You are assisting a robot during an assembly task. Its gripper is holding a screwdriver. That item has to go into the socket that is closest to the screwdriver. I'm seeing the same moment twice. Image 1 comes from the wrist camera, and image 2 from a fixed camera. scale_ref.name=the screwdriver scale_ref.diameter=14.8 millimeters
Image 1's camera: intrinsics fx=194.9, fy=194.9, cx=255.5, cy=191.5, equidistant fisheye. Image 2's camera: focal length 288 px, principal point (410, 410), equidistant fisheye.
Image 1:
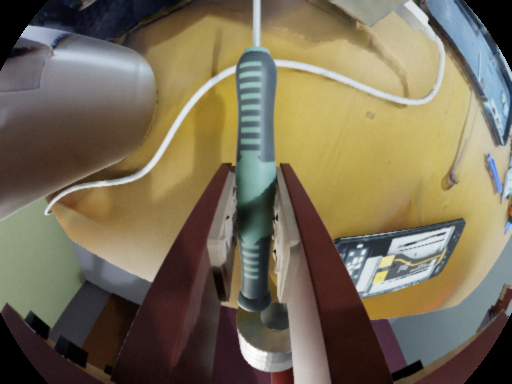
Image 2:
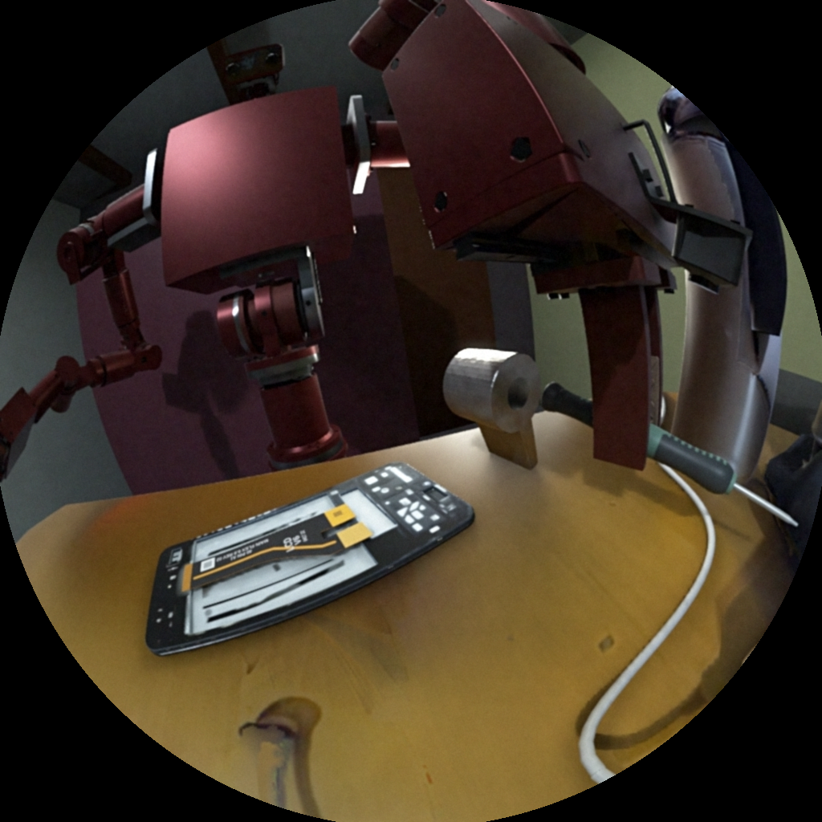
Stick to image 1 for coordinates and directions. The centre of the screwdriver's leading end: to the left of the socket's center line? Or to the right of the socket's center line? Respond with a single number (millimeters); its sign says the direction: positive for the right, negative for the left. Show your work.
Leading end at (254, 302), socket at (278, 315)
Gap along the axis ≈ 9.4 mm
Pushed straight in, it lands at (254, 313)
Its miss has a component of 23.7 px to the left
Scale that way ≈ 2.13 px/mm
Offset = 23.7 / 2.13 = 11.1 mm
So: -11.1

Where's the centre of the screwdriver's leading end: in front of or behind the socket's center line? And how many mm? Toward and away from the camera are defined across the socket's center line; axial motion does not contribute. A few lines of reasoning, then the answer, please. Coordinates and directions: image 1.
Image 1: leading end at (254, 302), socket at (278, 315)
Image 2: leading end at (546, 394), socket at (518, 393)
Let g be the gap along the axis, d the offset away from image 1's camera, and s the offset to the right in image 1
s ≈ -11.1 mm
In image 1 it looks 4.3 mm out along the axis: 0.51 g + 0.85 d + 0.1 s = 4.3
In image 2 it looks 14.0 mm out along the axis: 0.79 g + 0.18 d - 0.58 s = 14.0
Solving: g = 9.4 mm, d = 0.7 mm
So: 0.7 mm behind

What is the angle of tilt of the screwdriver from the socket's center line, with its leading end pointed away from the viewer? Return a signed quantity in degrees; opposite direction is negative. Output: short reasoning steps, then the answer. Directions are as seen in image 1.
If it were straight, the screwdriver would be seen about 34° from end-on
It's seen about 43° from end-on
Its tail end leans 43 - 34 = 9° away from the viewer, so its leading end points toward the viewer
So: -9

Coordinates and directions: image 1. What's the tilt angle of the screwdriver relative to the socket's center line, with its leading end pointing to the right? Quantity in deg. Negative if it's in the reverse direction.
1
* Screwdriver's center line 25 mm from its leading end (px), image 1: (255, 257)
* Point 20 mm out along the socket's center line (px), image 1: (282, 291)
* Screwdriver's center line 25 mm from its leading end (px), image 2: (590, 413)
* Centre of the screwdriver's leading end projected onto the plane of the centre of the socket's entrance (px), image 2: (532, 391)

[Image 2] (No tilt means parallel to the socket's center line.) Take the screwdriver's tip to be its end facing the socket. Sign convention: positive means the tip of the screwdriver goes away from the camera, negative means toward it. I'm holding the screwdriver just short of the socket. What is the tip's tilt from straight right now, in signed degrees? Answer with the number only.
-3

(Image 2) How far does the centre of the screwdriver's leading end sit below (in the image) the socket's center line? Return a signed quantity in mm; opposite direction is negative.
-2.6

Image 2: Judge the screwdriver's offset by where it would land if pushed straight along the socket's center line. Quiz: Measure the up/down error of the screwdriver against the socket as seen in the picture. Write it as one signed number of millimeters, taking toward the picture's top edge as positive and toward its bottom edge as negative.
+2.6 mm
